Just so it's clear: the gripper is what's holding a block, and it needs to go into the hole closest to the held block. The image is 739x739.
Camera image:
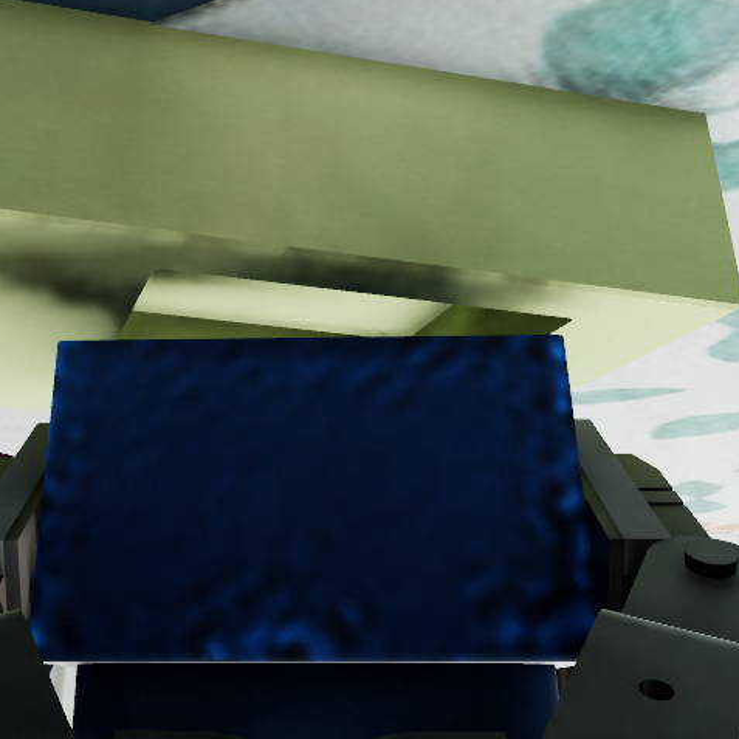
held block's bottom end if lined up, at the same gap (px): [306, 427]
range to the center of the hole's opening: 18.3 cm
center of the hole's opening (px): [306, 358]
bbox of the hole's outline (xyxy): [90, 268, 575, 418]
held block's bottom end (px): [311, 401]
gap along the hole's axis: 11.8 mm

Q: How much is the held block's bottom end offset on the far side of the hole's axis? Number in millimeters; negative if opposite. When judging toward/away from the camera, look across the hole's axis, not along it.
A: -16.5

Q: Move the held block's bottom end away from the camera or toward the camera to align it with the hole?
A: away
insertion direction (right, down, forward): [0.02, -0.88, 0.48]
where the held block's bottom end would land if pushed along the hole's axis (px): [311, 326]

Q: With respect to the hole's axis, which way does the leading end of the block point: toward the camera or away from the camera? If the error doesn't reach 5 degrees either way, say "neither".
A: neither
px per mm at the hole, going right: 5.9

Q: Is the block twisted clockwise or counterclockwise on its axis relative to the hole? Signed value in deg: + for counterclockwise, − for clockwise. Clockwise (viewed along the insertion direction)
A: 19
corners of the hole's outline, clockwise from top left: [154, 268], [575, 318], [409, 418], [90, 389]
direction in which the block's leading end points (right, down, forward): [0.00, -0.88, 0.47]

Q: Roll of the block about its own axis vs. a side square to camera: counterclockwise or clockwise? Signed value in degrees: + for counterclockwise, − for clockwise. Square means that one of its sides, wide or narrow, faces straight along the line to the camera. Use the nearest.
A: 1
